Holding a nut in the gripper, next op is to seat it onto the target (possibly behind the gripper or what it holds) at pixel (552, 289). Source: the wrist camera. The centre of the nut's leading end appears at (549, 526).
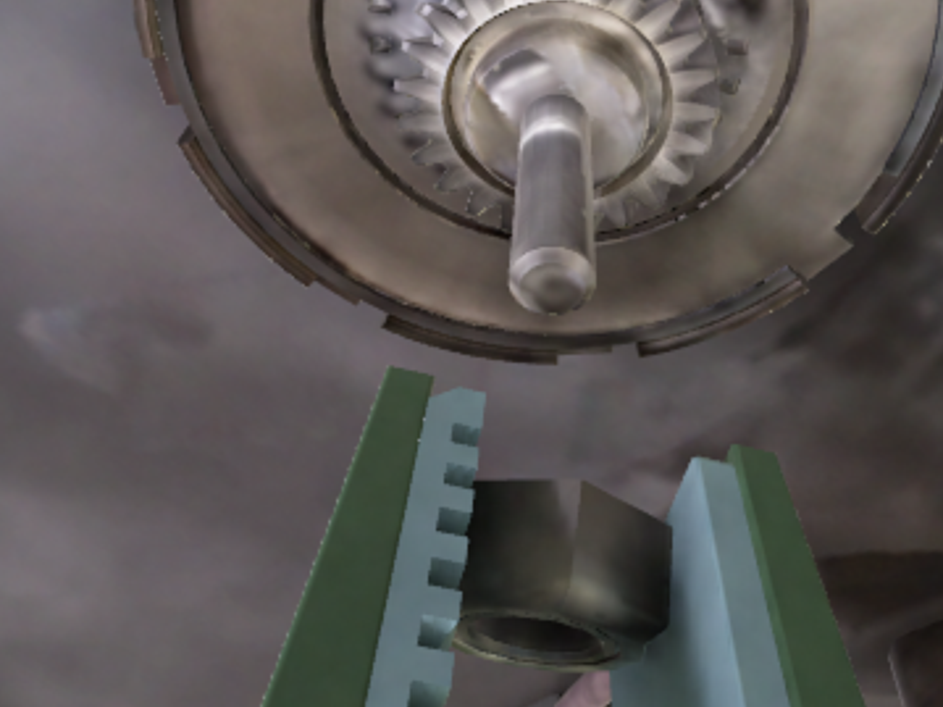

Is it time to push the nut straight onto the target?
Not yet. Swing the nut's tail end 6 degrees right and 17 degrees to the near side, pivoting on its leading end. Then push it straight on.
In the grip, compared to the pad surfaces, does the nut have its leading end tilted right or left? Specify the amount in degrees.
0 degrees
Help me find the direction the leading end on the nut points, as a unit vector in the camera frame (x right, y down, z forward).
[0.12, -0.76, 0.64]
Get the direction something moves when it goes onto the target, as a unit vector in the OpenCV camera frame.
[0.00, -0.55, 0.83]
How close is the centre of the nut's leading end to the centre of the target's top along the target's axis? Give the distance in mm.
29.2 mm
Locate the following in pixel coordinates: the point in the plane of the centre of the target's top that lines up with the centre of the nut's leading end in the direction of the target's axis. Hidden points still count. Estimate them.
(554, 288)
